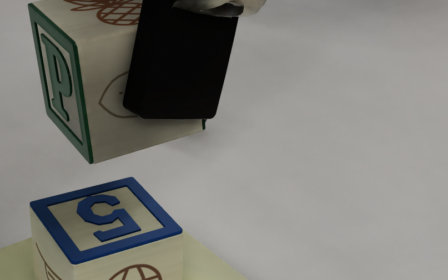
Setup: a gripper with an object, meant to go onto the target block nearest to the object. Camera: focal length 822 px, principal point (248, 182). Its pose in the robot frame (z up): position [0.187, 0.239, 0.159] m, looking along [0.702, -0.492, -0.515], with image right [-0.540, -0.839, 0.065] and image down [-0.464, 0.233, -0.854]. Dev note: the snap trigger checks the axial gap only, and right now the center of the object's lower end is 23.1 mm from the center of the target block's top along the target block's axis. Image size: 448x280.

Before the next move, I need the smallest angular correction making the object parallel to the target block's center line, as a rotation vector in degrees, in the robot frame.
[5, -1, 0]
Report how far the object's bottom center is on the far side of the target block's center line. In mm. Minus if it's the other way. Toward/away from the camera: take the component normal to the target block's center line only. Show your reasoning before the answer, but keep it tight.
Bottom at (124, 123), target block at (104, 215)
Gap along the axis ≈ 23.1 mm
Pushed straight on, it lands at (125, 202)
Its miss has a component of 12.6 px further from the camera
Scale that way ≈ 2.13 px/mm
Offset = 12.6 / 2.13 = 5.9 mm
Final answer: 5.9
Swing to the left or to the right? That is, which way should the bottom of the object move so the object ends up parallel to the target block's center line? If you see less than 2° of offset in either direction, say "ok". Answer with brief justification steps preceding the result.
Bottom at (124, 123)
20 mm back along its center line: (115, 47)
If it were straight, that would be at (123, 46)
The difference has a component of 7.7 px to the left
At about 4.36 px/mm, that's 7.7 / 4.36 = 1.8 mm
Its upper end leans asin(1.8 / 20) = 5° that way, so its bottom points to the right
Final answer: left
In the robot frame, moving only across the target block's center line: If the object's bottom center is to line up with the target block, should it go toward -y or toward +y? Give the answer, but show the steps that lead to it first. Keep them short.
Move to the right ≈ -5.4 mm, along [-0.41, -0.91, 0.00]
Move further from the camera ≈ -5.9 mm, along [0.91, -0.41, 0.00]
y: -5.4 × -0.91 + -5.9 × -0.41 = 7.3 mm
Final answer: +y
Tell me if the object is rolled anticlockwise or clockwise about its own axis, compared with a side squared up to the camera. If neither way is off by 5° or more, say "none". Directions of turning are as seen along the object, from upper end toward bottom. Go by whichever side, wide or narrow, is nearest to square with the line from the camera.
anticlockwise
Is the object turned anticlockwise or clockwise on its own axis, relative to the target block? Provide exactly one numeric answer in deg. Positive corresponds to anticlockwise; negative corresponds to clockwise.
-2
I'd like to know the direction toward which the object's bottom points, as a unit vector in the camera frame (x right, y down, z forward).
[0.02, 0.84, 0.54]
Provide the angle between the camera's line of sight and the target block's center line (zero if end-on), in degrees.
56°
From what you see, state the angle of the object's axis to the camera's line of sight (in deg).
62°
